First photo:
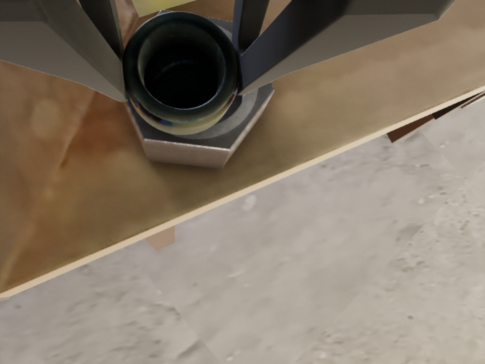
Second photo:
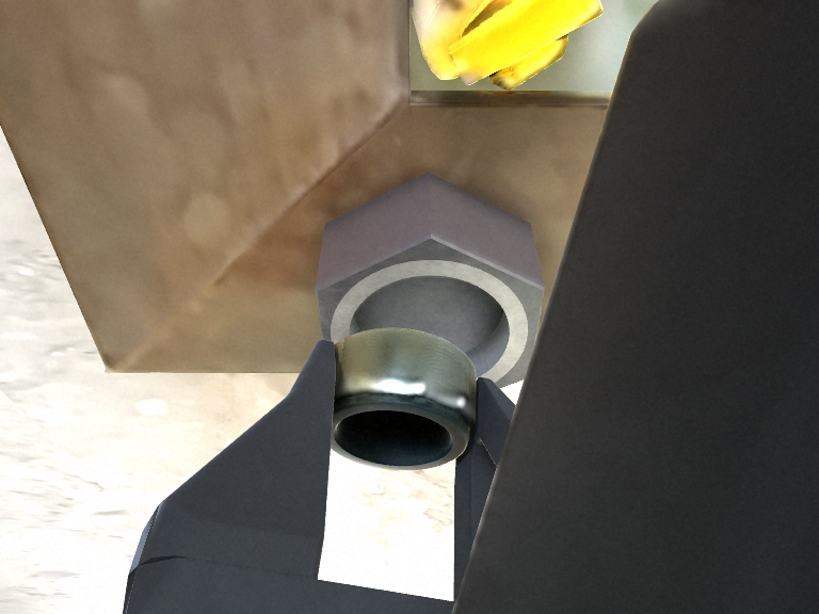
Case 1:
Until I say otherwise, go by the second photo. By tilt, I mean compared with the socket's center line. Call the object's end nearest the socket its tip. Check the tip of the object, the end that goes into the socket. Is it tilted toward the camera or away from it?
Toward the camera
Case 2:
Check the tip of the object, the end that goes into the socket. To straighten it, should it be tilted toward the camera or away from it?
Away from it
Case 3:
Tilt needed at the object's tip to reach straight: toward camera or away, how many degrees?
Away, 10°
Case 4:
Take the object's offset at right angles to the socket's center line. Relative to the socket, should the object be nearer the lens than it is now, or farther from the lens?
Nearer
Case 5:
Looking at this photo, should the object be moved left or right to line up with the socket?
It should be moved right.
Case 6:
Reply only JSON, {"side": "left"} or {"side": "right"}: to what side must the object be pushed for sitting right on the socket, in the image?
{"side": "right"}
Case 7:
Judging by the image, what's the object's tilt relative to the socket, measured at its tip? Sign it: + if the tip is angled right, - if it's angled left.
4°
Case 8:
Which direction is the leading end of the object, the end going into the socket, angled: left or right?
right
